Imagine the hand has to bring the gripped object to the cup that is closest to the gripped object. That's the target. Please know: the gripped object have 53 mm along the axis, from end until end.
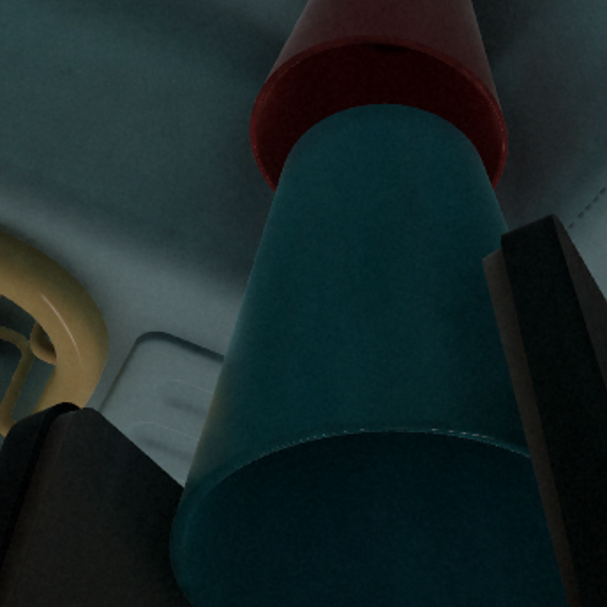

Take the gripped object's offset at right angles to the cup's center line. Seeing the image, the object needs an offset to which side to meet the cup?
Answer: The left
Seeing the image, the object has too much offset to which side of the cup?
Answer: The right
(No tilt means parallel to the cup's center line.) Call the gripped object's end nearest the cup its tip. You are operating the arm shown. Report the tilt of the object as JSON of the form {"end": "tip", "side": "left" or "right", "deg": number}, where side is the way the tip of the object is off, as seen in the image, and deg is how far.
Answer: {"end": "tip", "side": "left", "deg": 5}
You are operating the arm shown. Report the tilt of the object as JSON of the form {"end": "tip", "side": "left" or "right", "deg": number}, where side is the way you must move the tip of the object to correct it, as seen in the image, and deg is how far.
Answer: {"end": "tip", "side": "right", "deg": 5}
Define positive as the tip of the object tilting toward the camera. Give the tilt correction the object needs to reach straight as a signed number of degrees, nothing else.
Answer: 3
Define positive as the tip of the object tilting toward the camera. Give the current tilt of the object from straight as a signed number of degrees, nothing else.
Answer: -3
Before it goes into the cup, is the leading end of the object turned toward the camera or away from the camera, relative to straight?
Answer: away
